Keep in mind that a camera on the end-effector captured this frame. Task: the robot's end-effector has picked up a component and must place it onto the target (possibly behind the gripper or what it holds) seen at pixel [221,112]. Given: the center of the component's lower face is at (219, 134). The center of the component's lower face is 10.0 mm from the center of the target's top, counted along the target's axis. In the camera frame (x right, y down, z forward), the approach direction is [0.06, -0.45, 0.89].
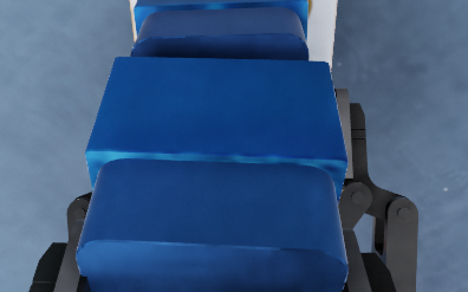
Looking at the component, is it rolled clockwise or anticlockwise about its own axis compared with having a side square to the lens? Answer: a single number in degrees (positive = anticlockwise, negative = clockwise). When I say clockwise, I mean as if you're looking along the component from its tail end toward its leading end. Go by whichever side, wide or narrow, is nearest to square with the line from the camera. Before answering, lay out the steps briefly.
Across its leading end, its midline runs from (124, 131) to (317, 137)
Square to the camera, that would run from (124, 129) to (316, 139)
So it's rolled about 2° anticlockwise
So: 2
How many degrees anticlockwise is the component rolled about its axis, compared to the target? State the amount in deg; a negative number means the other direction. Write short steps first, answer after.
Across its leading end, its midline runs from (124, 131) to (317, 137)
Matched to the target, that would run from (125, 135) to (317, 133)
So it's rolled about 3° clockwise
So: -3
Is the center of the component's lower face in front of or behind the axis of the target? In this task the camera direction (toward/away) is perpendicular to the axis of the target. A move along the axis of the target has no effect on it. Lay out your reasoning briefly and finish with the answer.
Leading end at (219, 134), target at (221, 112)
Gap along the axis ≈ 10.0 mm
Pushed straight on, it lands at (220, 117)
Its miss has a component of 5.0 px away from the viewer
Scale that way ≈ 2.41 px/mm
Offset = 5.0 / 2.41 = 2.1 mm
So: behind
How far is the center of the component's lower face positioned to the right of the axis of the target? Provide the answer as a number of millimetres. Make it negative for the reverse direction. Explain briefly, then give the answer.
Leading end at (219, 134), target at (221, 112)
Gap along the axis ≈ 10.0 mm
Pushed straight on, it lands at (220, 117)
Its miss has a component of 0.6 px to the left
Scale that way ≈ 2.88 px/mm
Offset = 0.6 / 2.88 = 0.2 mm
So: -0.2
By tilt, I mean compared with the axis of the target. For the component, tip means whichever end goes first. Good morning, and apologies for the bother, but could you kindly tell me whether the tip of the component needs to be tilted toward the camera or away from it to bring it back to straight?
Away
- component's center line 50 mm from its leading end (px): (212, 277)
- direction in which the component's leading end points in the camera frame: [0.06, -0.61, 0.79]
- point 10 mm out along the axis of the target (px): (220, 129)
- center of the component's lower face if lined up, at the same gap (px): (220, 129)
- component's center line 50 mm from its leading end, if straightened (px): (214, 254)
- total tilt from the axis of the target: 11°
